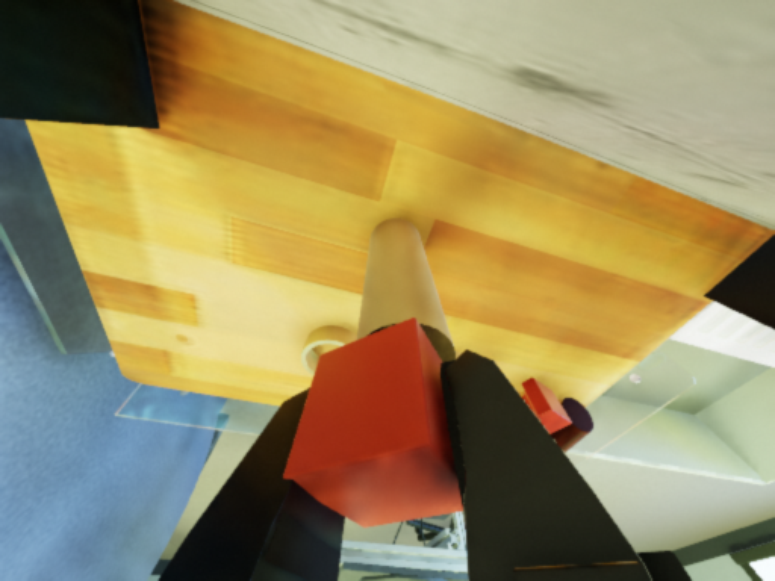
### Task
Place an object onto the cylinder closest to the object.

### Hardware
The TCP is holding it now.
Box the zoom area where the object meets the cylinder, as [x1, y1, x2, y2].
[230, 210, 540, 520]
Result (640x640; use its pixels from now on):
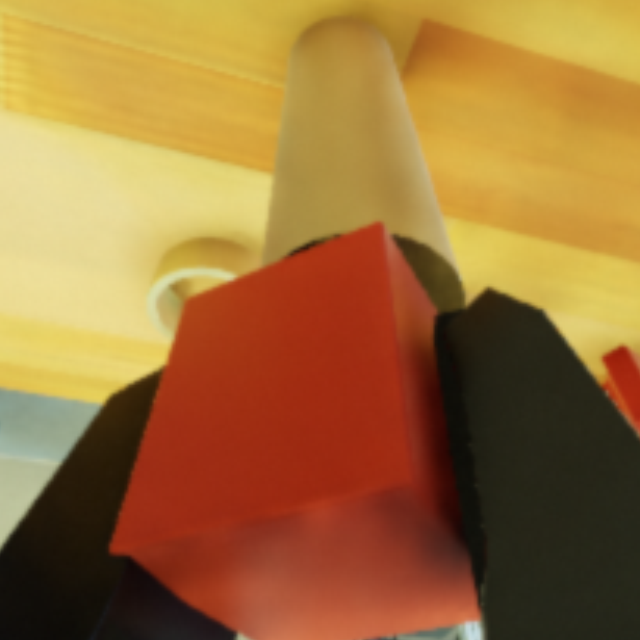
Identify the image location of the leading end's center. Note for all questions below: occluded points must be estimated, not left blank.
(331, 327)
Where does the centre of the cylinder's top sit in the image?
(360, 311)
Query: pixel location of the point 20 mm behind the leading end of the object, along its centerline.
(330, 473)
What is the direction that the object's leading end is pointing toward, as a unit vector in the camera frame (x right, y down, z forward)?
[0.01, -0.55, 0.84]
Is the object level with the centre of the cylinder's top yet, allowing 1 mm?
yes
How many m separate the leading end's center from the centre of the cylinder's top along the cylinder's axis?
0.001 m
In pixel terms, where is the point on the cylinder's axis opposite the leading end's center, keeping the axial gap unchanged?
(360, 314)
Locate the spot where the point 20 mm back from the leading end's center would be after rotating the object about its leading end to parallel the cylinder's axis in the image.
(334, 473)
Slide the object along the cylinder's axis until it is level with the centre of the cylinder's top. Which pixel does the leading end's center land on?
(331, 324)
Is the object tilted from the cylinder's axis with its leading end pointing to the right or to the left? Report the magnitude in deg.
right, 1 deg
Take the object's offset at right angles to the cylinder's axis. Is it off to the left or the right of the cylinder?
left
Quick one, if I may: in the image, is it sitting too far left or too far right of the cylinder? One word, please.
left
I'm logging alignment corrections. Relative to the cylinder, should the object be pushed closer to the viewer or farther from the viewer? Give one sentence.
It should be pushed closer to the viewer.
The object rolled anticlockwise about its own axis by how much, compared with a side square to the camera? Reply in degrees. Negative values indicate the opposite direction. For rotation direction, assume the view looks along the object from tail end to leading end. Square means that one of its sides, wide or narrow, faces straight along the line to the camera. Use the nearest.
28
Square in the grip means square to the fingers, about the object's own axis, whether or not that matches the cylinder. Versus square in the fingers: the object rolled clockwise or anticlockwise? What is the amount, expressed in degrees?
anticlockwise, 10 deg
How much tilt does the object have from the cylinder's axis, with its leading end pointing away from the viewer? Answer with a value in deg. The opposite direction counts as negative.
0
